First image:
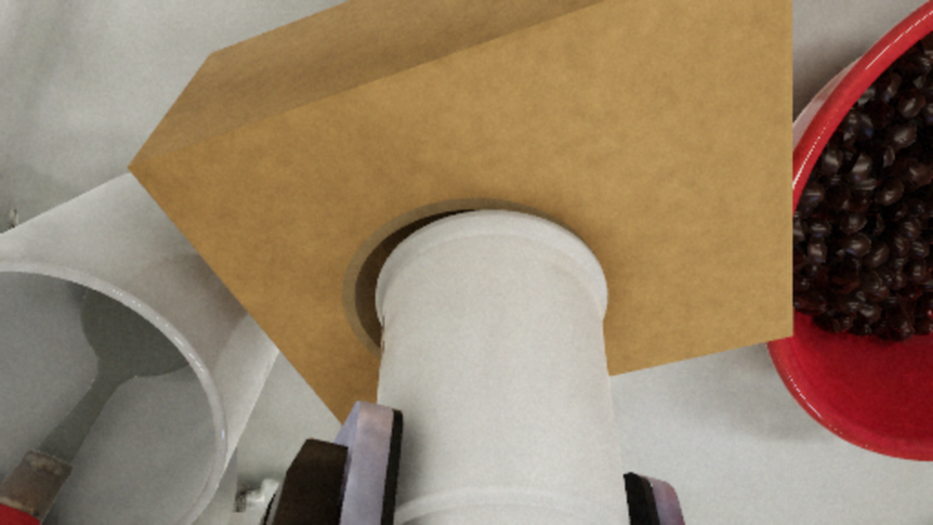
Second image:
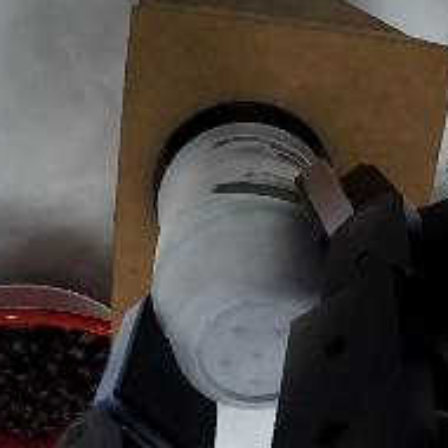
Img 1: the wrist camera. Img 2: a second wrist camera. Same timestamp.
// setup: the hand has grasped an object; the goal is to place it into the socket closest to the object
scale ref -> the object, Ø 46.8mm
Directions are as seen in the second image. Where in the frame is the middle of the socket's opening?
[244, 192]

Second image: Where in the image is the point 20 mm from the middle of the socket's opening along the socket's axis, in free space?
[245, 219]

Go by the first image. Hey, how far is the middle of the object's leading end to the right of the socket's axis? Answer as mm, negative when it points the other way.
4

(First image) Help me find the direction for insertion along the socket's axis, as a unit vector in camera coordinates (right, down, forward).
[-0.01, -0.66, 0.75]

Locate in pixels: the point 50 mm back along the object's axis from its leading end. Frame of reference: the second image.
[252, 291]

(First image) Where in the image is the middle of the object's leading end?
[490, 299]

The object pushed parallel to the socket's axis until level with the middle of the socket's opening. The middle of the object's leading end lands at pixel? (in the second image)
[245, 206]

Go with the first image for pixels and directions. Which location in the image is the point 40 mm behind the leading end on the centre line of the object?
[495, 478]

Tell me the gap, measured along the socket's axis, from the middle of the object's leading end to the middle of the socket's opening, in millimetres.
1 mm

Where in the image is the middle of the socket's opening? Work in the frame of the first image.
[473, 304]

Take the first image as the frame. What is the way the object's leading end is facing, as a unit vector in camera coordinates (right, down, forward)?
[0.01, -0.66, 0.75]

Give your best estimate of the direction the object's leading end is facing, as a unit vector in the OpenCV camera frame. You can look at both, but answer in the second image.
[-0.07, -0.22, 0.97]

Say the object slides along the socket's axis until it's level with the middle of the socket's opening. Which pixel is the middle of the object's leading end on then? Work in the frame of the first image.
[490, 297]

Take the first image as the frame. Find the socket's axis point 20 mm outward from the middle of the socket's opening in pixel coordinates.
[476, 381]

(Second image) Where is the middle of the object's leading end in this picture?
[245, 207]

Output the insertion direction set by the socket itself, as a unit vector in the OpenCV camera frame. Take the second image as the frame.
[-0.06, -0.25, 0.97]

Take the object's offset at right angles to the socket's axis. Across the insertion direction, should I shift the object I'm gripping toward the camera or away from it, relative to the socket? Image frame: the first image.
I should shift it away from the camera.
